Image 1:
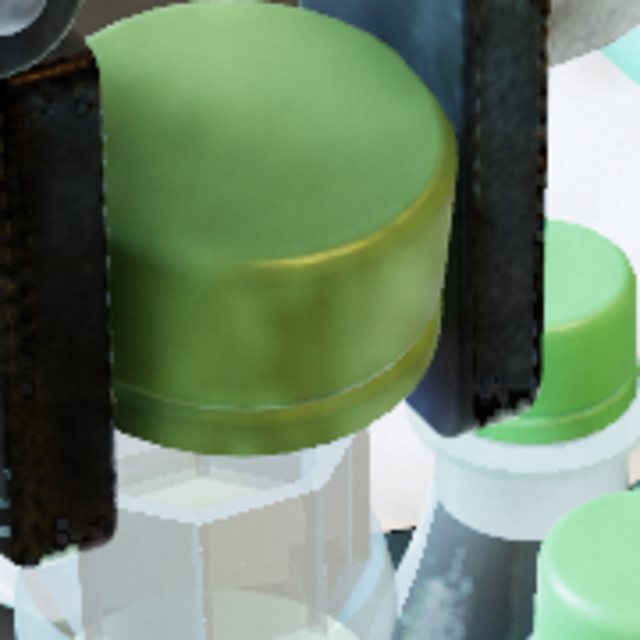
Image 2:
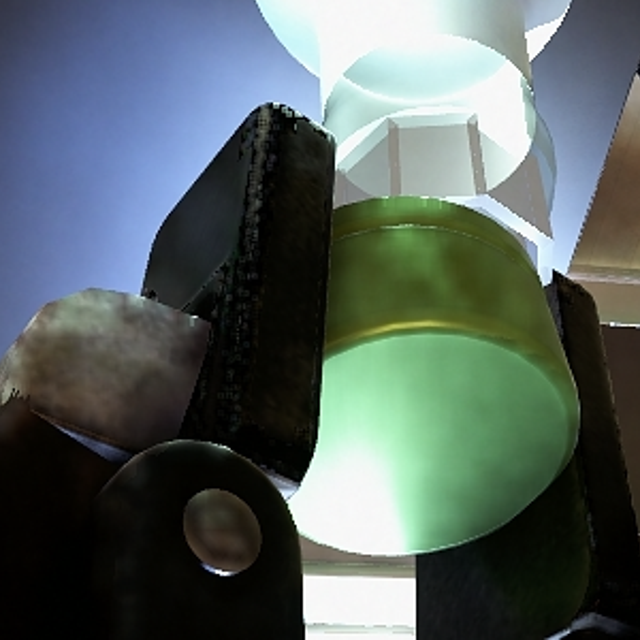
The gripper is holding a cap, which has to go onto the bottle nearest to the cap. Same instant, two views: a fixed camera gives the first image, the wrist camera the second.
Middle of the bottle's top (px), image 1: (197, 418)
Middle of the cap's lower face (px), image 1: (230, 312)
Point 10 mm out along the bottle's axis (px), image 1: (190, 293)
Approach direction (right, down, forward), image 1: [0.00, 0.83, 0.56]
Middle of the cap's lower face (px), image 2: (394, 321)
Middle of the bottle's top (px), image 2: (442, 280)
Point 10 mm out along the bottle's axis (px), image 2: (448, 361)
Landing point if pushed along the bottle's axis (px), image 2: (392, 278)
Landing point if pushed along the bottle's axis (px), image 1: (233, 380)
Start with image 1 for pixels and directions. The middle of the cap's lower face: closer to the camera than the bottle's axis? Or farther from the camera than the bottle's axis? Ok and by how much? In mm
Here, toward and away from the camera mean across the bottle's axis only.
4.0 mm farther
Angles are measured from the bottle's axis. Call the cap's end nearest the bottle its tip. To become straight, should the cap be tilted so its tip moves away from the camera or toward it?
It should be tilted so its tip moves toward the camera.
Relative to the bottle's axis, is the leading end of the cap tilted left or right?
Left
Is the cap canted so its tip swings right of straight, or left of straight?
Left
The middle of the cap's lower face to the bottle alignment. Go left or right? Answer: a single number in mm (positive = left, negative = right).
2.5
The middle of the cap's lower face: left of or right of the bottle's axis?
Right
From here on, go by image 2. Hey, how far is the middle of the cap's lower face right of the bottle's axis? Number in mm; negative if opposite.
-4.7
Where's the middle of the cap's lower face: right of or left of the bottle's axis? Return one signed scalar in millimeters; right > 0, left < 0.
-4.7
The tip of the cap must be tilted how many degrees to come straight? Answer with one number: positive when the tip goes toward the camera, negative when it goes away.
+7°
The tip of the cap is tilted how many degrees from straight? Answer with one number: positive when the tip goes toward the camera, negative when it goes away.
-7°
